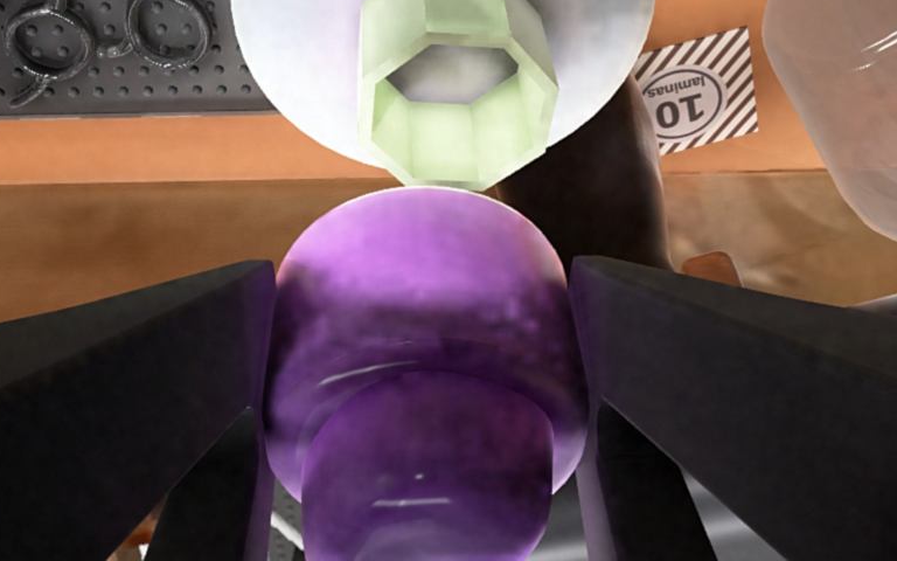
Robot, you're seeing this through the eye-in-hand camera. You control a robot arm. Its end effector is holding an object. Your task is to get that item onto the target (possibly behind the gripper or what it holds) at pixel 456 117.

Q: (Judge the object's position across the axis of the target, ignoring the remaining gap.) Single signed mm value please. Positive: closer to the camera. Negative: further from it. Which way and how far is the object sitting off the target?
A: -5.2

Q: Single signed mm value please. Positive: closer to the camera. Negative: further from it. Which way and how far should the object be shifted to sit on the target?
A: 5.2

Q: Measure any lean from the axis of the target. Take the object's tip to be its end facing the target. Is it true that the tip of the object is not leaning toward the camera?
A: Yes

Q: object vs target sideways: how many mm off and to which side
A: 5.0 mm, left
